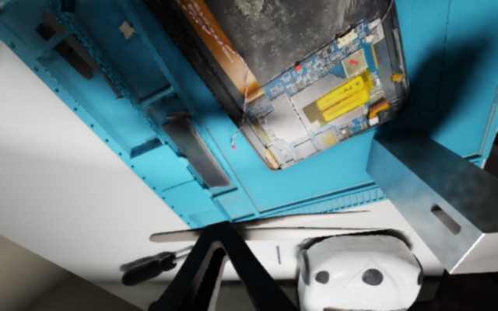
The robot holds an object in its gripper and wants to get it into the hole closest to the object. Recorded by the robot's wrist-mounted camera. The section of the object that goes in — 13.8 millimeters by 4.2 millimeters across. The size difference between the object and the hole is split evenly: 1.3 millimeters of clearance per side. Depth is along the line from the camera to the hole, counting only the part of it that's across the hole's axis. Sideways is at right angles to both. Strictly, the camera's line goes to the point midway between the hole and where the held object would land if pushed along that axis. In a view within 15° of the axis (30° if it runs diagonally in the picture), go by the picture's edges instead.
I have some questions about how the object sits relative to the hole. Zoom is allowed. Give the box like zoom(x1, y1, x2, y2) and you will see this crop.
zoom(258, 71, 498, 311)
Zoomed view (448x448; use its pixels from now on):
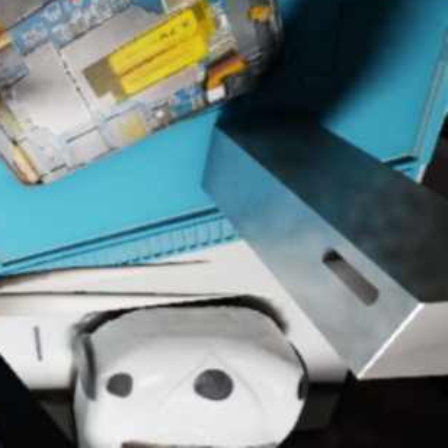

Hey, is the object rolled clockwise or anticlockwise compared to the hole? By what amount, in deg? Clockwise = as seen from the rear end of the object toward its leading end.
Anticlockwise, 9°

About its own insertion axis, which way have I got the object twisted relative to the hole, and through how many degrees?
Counterclockwise, through 9 degrees.

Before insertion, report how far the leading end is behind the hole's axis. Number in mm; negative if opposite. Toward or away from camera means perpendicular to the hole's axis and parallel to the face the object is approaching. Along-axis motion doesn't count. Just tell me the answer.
0.2

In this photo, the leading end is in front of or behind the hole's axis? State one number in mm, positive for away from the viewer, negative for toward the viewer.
0.2

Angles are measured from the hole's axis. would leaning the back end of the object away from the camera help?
yes

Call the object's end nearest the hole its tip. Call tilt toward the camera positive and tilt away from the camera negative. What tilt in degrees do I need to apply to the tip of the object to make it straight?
+2°

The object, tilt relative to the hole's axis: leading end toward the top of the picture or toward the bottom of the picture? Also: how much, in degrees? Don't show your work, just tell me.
0°

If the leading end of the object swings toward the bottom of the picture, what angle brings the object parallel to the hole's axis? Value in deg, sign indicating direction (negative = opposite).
0
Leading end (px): (225, 276)
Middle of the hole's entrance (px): (348, 274)
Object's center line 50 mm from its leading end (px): (55, 291)
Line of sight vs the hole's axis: 54°
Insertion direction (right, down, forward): [0.98, -0.14, -0.12]
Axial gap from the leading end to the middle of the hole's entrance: 31.3 mm
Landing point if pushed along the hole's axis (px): (343, 266)
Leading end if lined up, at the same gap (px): (228, 285)
